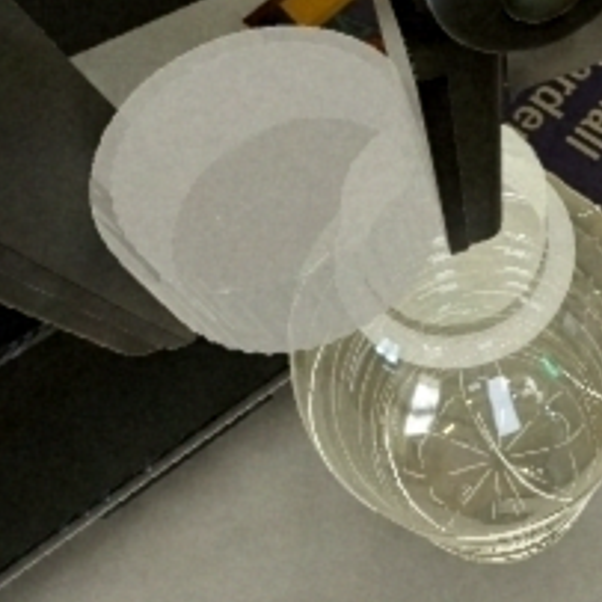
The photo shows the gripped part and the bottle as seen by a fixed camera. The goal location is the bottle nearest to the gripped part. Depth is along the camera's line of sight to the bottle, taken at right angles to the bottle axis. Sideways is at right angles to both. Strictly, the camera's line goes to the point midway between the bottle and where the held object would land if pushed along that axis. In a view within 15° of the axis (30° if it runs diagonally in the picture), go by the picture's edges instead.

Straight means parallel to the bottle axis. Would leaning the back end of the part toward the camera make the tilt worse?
No
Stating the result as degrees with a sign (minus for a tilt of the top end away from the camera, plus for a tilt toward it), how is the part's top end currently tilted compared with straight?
-2°
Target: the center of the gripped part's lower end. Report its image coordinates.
[300, 215]
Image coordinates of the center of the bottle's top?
[443, 193]
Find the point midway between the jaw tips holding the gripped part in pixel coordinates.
[310, 212]
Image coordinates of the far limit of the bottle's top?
[409, 115]
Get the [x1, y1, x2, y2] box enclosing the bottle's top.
[340, 110, 546, 291]
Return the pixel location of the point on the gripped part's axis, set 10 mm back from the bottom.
[269, 160]
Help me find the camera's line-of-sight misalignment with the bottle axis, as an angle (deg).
30
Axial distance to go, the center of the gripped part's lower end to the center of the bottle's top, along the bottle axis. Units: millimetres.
6.8 mm
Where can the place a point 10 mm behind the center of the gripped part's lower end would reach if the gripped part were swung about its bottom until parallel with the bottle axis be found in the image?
[269, 164]
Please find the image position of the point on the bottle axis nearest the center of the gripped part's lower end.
[437, 162]
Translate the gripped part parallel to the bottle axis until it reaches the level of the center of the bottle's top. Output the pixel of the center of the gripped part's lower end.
[316, 244]
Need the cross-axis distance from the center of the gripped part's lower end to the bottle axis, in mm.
15.1
